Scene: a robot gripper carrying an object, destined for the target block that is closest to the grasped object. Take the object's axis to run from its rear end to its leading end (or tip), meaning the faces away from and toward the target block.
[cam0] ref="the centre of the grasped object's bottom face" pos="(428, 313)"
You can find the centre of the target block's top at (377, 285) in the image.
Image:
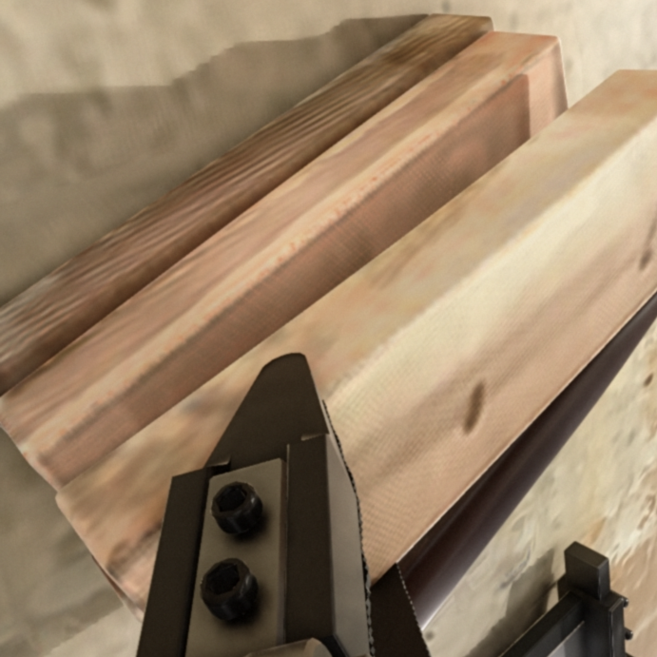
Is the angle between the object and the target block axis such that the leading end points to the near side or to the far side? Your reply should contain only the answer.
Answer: far side
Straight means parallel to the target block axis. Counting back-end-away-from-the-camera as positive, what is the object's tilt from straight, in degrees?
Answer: -2.9 degrees
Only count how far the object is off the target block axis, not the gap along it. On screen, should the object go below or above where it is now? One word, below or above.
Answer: above
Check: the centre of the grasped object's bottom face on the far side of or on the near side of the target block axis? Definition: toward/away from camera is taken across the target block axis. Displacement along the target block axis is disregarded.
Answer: far side
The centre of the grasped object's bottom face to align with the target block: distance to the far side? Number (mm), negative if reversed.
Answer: -2
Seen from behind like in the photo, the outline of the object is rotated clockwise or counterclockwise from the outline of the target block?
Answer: clockwise
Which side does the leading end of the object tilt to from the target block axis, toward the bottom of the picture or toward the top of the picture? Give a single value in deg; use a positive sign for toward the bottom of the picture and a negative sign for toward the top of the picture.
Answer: 3.0
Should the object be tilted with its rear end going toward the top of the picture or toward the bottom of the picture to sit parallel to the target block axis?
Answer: down
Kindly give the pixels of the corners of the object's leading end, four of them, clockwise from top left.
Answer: (48, 493), (617, 64), (632, 217), (176, 644)
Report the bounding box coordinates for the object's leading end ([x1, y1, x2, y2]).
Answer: [48, 64, 632, 644]
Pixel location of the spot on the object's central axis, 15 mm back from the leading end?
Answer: (480, 333)
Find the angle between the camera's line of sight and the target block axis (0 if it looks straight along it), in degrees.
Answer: 47.4
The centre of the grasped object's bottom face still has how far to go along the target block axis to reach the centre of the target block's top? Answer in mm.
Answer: 15 mm
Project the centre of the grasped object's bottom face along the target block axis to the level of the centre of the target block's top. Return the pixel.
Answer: (381, 291)
